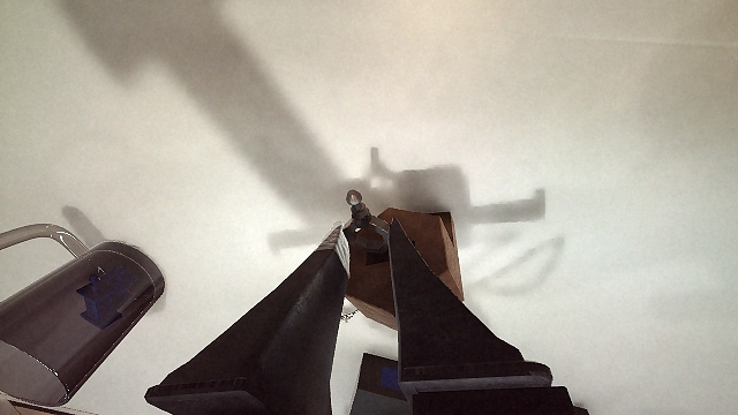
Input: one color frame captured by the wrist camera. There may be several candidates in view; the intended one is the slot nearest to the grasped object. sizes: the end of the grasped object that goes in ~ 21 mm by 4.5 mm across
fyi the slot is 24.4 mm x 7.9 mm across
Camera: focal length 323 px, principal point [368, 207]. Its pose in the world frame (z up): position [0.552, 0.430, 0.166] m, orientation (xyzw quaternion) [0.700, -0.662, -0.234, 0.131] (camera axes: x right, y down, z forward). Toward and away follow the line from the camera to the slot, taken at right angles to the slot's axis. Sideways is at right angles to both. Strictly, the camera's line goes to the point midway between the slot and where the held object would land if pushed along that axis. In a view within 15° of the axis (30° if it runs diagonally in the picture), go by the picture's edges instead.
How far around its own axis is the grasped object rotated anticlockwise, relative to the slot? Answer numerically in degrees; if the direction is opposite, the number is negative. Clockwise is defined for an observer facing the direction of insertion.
-13

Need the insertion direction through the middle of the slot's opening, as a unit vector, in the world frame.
[-0.86, -0.38, -0.33]

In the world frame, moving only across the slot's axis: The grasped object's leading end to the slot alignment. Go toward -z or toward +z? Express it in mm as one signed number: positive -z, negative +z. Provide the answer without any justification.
1.1

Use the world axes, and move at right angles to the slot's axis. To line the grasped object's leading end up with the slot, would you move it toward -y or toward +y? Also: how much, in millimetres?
3.8 mm -y

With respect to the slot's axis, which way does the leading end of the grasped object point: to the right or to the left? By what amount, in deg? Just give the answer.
9 deg left

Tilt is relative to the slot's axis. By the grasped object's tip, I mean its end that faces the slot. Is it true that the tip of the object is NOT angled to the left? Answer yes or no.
no

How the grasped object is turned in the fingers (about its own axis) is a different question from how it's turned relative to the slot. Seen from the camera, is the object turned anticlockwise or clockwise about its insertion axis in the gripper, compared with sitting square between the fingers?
Clockwise

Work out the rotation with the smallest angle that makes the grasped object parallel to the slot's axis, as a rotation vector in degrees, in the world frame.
[-2, -2, 9]

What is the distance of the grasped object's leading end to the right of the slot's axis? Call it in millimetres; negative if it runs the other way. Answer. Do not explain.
-4.3

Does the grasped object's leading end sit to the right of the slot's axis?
No

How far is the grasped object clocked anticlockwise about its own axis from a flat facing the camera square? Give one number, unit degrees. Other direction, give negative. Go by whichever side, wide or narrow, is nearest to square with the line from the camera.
-32
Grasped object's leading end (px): [375, 248]
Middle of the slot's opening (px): [390, 253]
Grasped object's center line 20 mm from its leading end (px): [363, 220]
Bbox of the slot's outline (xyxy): [365, 240, 416, 266]
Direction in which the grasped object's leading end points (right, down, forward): [0.26, 0.67, 0.70]
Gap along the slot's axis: 7.3 mm
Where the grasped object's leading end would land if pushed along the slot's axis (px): [381, 257]
